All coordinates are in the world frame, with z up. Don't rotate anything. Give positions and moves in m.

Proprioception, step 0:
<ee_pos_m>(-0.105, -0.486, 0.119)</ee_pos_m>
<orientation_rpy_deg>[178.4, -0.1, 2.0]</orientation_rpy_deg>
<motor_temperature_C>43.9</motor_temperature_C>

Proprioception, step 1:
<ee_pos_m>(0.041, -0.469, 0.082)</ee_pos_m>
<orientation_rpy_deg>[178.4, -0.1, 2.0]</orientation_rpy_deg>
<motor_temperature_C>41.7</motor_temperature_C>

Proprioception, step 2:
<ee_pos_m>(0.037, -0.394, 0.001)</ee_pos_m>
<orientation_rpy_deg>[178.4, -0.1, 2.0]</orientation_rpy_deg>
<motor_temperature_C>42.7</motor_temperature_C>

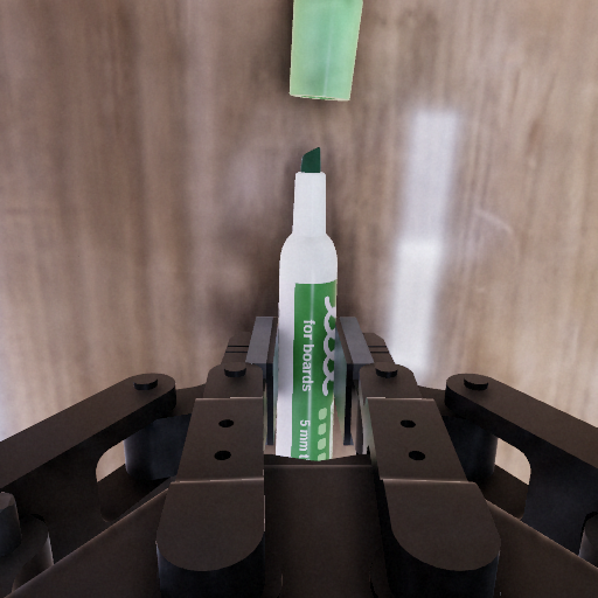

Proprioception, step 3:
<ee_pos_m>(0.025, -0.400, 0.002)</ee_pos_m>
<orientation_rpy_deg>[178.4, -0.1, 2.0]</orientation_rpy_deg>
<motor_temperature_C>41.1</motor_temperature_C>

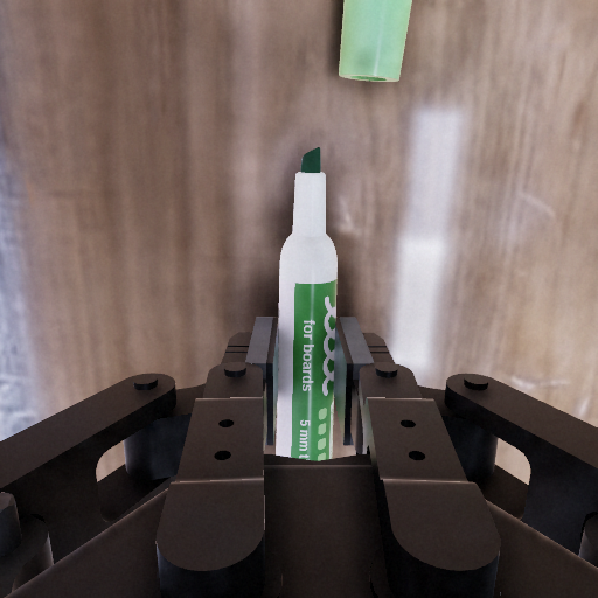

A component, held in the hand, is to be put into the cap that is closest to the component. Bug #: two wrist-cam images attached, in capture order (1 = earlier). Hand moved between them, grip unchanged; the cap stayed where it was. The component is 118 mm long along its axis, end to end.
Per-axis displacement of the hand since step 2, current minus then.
(-0.012, -0.006, 0.001)

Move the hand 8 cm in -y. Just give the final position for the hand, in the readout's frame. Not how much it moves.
(0.025, -0.480, 0.002)
